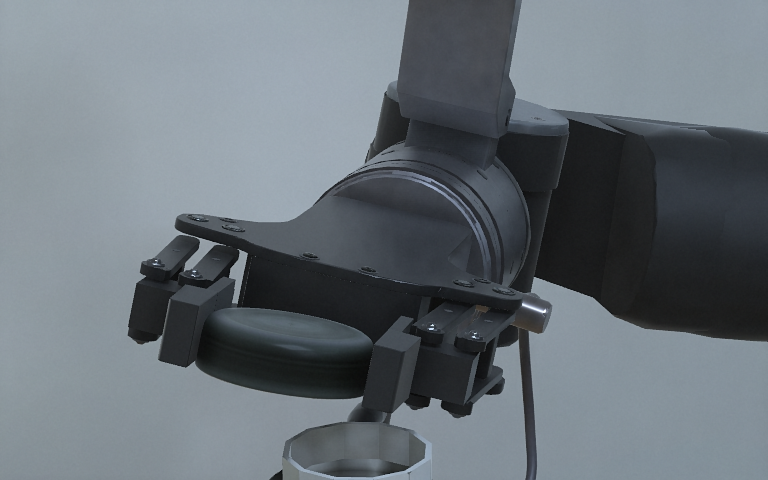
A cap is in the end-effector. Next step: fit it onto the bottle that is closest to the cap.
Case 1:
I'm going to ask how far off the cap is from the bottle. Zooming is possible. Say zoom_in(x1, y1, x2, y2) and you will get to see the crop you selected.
zoom_in(50, 50, 480, 480)
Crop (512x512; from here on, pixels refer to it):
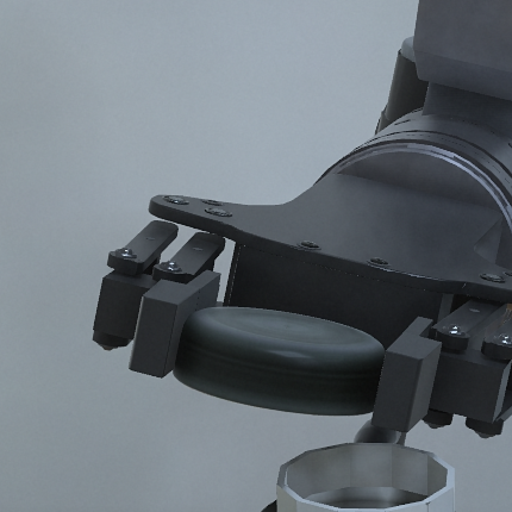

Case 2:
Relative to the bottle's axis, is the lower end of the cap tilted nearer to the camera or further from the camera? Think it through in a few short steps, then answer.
If it were straight, the cap would be seen about 68° from end-on
It's seen about 79° from end-on
Its top leans 79 - 68 = 11° further from the camera, so its lower end points nearer to the camera
Answer: Nearer

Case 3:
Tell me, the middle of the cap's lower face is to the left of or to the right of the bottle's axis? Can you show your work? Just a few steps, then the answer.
Lower end at (276, 390), bottle at (366, 476)
Gap along the axis ≈ 16.8 mm
Pushed straight on, it lands at (277, 469)
Its miss has a component of 88.3 px to the left
Scale that way ≈ 5.07 px/mm
Offset = 88.3 / 5.07 = 17.4 mm
Answer: Left

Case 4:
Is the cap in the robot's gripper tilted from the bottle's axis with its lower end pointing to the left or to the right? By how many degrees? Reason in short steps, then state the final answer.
Lower end at (276, 390)
10 mm back along its center line: (284, 340)
If it were straight, that would be at (275, 342)
The difference has a component of 8.7 px to the right
At about 5.11 px/mm, that's 8.7 / 5.11 = 1.7 mm
Its top leans asin(1.7 / 10) = 10° that way, so its lower end points to the left
Answer: Left, 10 degrees

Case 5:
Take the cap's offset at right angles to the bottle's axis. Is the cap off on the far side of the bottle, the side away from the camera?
Yes

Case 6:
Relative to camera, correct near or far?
Near

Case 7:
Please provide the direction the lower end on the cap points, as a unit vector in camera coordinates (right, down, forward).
[-0.16, 0.98, 0.14]

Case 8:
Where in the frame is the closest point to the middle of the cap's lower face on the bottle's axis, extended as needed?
(365, 397)
